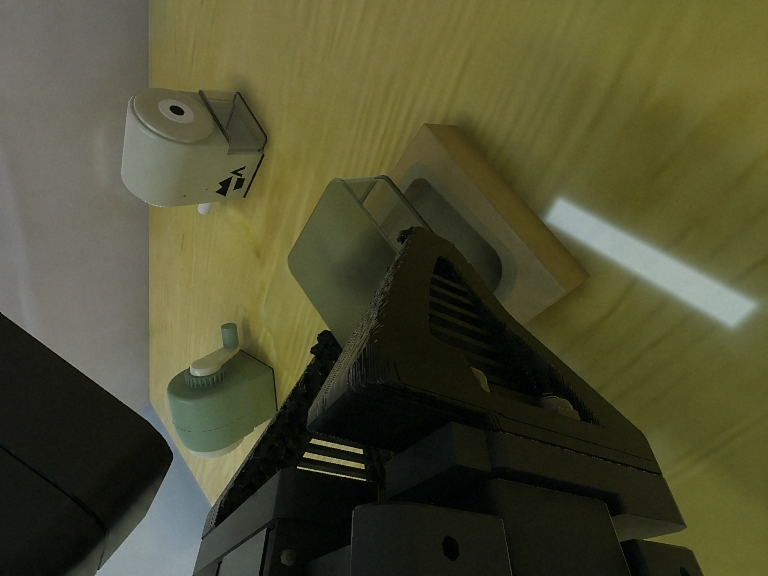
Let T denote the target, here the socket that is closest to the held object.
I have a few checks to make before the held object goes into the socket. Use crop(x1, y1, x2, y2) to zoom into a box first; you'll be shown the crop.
crop(230, 50, 560, 380)
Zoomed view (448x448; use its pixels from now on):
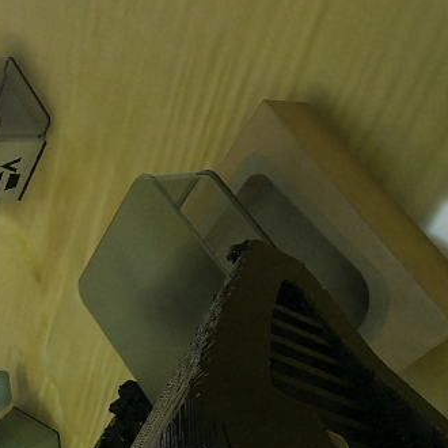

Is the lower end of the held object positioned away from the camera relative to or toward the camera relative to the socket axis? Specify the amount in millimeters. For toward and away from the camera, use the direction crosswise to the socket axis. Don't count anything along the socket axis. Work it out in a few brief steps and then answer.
Leading end at [224, 299], socket at [270, 285]
Gap along the axis ≈ 32.2 mm
Pushed straight in, it lands at [287, 278]
Its miss has a component of 18.9 px toward the camera
Scale that way ≈ 2.46 px/mm
Offset = 18.9 / 2.46 = 7.7 mm
Answer: 7.7 mm toward

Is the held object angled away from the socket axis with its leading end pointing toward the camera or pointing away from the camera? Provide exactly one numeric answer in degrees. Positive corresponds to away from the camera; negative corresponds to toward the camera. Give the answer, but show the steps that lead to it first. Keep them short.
Leading end at [224, 299]
20 mm back along its center line: [175, 317]
If it were straight, that would be at [174, 316]
The difference has a component of 1.0 px toward the camera
At about 2.61 px/mm, that's 1.0 / 2.61 = 0.4 mm
Its rear end leans asin(0.4 / 20) = 1° that way, so its leading end points away from the camera
Answer: 1
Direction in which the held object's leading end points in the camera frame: [0.64, -0.26, 0.72]
